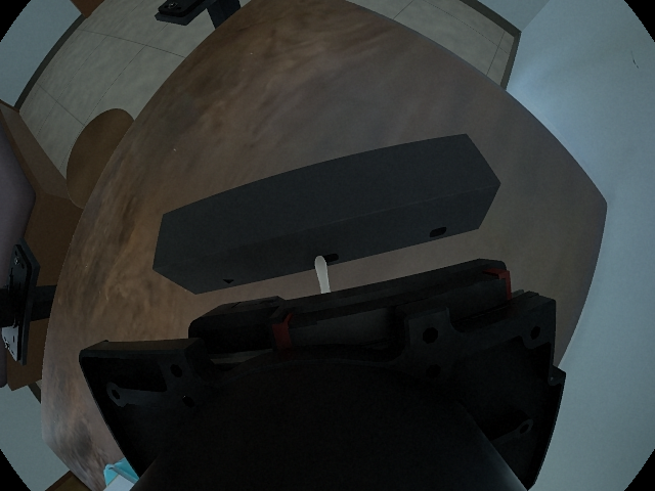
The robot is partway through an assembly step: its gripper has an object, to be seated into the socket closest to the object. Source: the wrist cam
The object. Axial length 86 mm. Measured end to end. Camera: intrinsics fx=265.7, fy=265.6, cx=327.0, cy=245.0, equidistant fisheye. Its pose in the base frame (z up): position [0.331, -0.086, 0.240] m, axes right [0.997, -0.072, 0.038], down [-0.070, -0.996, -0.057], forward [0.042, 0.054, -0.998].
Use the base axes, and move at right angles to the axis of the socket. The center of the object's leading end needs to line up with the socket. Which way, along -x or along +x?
+x
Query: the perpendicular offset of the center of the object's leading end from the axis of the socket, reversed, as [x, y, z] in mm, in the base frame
[6.4, -4.2, -9.4]
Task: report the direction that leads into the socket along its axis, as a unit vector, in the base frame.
[-0.07, 0.89, -0.45]
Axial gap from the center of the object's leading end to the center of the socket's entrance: 0.0033 m
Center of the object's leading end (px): [319, 256]
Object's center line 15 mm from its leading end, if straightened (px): [323, 281]
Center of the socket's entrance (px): [329, 258]
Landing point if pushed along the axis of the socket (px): [318, 251]
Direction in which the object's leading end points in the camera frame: [-0.18, -0.89, 0.41]
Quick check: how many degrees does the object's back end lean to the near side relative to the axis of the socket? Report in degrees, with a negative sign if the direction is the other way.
-5
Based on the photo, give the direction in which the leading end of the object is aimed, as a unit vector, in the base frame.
[-0.10, 0.92, -0.37]
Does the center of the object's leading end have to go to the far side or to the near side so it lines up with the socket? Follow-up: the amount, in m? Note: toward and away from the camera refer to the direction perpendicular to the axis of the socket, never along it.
Far side, 0.0107 m
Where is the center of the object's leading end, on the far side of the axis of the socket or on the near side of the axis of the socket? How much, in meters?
Near side, 0.0107 m
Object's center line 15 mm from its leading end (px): [323, 281]
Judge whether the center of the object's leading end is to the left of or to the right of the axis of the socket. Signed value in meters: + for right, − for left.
-0.0057
